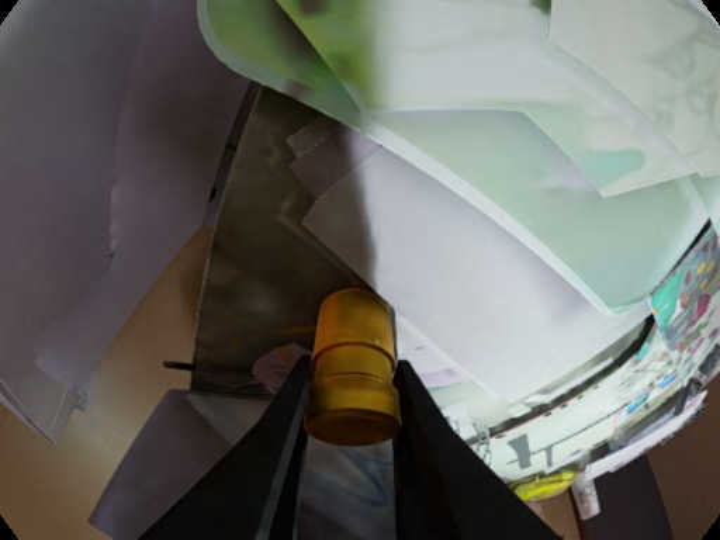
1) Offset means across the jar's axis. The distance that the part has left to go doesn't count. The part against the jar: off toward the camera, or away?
away
